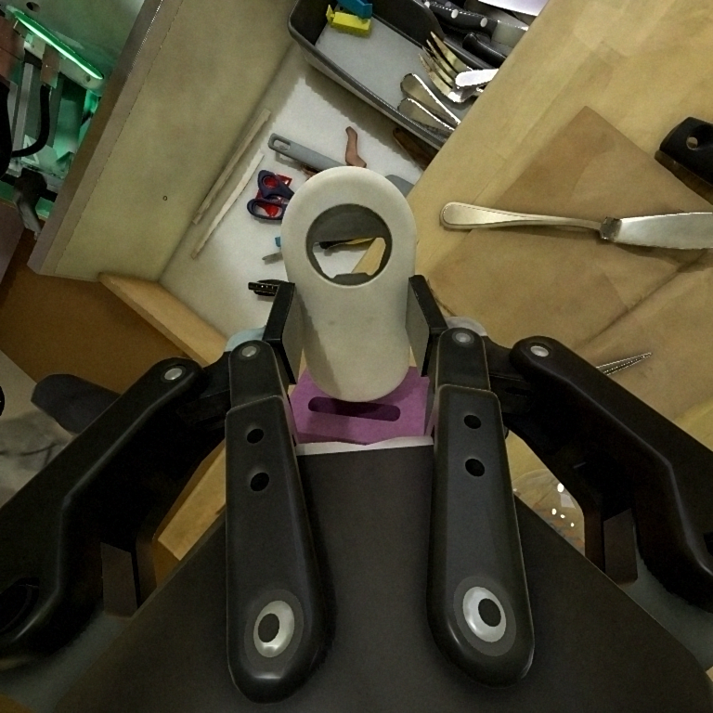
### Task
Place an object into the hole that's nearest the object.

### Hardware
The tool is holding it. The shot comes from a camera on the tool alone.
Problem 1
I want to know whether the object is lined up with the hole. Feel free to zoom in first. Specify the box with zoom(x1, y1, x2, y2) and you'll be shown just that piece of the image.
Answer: zoom(170, 120, 530, 480)
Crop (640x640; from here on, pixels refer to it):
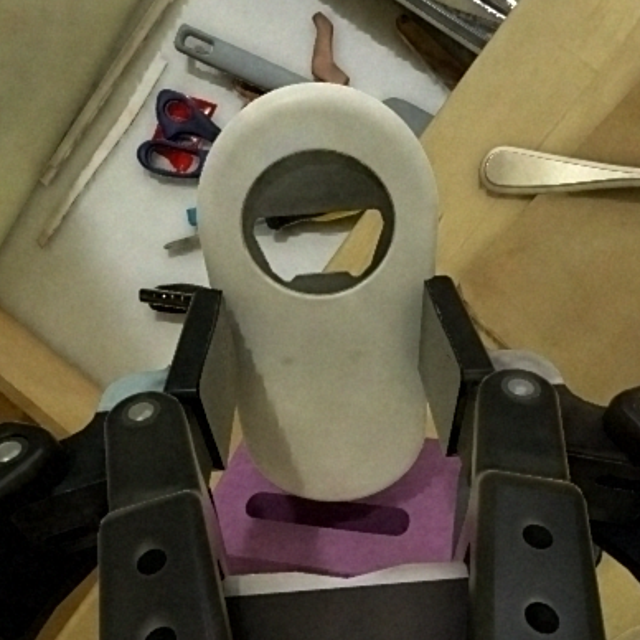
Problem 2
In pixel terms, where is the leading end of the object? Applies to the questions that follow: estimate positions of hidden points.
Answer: [339, 496]
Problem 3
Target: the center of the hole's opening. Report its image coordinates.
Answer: [325, 513]
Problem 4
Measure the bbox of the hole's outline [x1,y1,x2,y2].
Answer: [246, 492, 409, 535]
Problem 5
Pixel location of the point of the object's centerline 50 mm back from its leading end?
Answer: [328, 351]
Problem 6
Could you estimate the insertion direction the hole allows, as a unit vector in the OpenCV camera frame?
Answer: [0.08, 0.78, 0.62]
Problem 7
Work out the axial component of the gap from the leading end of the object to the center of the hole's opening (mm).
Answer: 6.7 mm
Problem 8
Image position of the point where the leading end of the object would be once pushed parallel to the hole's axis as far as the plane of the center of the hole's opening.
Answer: [340, 511]
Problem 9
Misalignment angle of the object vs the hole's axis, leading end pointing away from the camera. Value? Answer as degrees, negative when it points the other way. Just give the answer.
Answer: -2
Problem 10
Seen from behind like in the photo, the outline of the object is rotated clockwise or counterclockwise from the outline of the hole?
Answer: counterclockwise
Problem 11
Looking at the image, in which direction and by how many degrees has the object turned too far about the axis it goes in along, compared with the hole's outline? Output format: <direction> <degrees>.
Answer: counterclockwise 14
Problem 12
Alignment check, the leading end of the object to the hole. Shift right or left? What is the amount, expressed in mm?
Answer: Left, 5.0 mm
